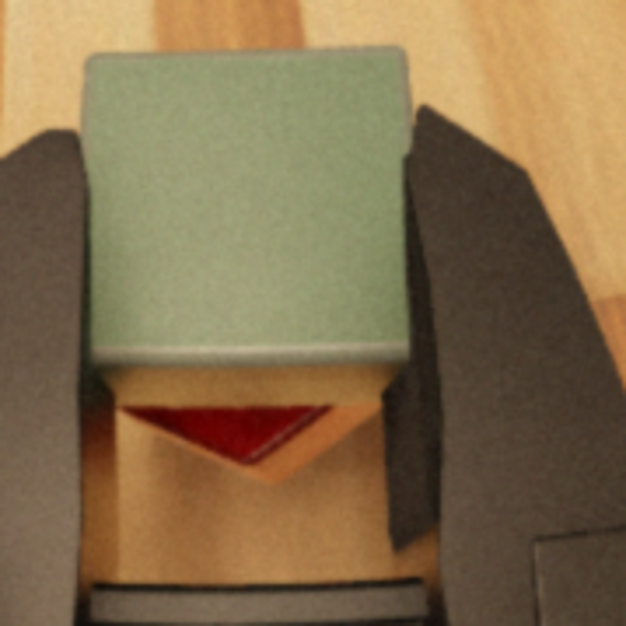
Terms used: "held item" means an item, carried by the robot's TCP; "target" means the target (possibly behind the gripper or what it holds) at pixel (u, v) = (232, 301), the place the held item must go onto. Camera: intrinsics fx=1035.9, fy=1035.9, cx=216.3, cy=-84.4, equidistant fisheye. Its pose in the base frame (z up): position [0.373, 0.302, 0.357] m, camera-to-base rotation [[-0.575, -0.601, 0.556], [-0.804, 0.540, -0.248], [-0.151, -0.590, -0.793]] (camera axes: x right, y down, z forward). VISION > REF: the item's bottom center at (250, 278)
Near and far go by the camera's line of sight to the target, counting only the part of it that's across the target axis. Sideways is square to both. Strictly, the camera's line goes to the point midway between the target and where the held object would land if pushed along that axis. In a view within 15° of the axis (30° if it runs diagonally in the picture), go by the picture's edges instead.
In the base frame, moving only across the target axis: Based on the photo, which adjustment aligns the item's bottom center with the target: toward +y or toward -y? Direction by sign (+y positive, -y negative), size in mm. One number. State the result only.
2.1
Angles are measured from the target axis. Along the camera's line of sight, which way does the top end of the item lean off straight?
Toward the camera
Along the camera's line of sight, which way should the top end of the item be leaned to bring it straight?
Away from the camera
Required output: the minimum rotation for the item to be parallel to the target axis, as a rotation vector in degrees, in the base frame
[-3, 5, 0]
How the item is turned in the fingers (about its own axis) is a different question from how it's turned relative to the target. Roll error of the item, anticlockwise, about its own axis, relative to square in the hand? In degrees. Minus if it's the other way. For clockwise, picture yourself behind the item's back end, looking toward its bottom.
0
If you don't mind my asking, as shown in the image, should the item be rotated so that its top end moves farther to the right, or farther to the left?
Its top end should move 4° farther to the left.
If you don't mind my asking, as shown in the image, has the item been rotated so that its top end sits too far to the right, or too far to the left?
Its top end sits 4° too far to the right.
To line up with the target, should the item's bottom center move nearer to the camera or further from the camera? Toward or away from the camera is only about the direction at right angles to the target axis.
further
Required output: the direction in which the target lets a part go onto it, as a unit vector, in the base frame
[0.00, 0.00, -1.00]
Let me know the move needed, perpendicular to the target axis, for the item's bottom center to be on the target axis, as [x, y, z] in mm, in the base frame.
[5.1, 2.1, 0.0]
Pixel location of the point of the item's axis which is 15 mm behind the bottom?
(246, 240)
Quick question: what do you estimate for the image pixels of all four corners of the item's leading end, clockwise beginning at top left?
(120, 158), (378, 152), (392, 403), (110, 407)
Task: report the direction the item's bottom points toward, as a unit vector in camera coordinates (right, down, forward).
[0.06, 0.56, 0.82]
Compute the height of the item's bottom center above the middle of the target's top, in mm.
19.8
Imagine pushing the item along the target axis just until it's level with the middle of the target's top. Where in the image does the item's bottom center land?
(269, 321)
